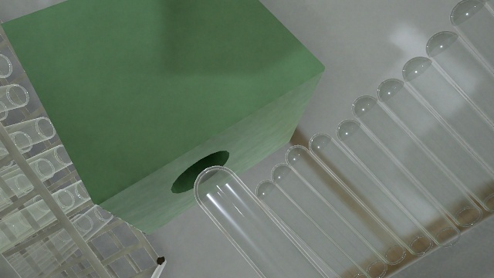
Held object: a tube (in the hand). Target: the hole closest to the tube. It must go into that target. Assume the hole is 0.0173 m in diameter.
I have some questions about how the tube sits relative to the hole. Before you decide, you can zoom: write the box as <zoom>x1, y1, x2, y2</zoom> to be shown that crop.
<zoom>90, 48, 320, 278</zoom>
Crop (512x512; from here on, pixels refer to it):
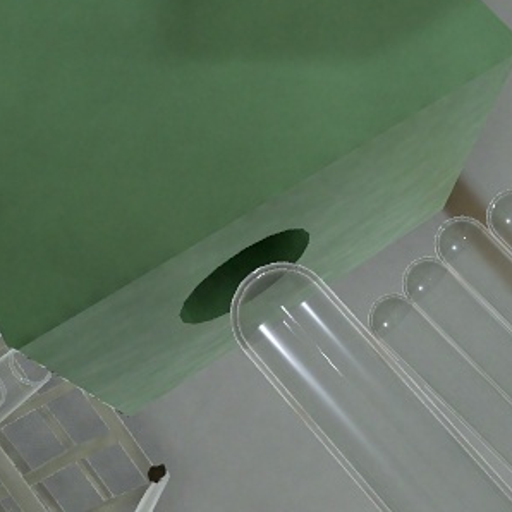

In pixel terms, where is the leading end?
(249, 275)

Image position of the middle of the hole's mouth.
(247, 277)

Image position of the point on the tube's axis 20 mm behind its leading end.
(371, 414)

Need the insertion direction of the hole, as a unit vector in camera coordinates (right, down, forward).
[-0.59, -0.75, 0.31]

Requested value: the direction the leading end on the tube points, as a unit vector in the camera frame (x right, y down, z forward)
[-0.68, -0.72, 0.18]

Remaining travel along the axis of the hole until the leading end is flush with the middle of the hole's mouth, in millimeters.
0.8 mm

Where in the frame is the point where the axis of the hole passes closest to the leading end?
(251, 282)

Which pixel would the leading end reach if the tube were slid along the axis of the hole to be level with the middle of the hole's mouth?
(245, 270)

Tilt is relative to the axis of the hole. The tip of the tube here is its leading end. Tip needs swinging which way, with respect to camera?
Away from the camera.

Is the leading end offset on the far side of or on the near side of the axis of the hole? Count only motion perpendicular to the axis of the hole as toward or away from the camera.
near side

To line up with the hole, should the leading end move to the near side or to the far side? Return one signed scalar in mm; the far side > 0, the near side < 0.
2.5

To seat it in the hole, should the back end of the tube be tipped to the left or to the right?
left

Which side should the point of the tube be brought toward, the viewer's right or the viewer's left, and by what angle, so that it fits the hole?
The viewer's right, 7°

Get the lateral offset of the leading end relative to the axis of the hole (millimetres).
2.5 mm
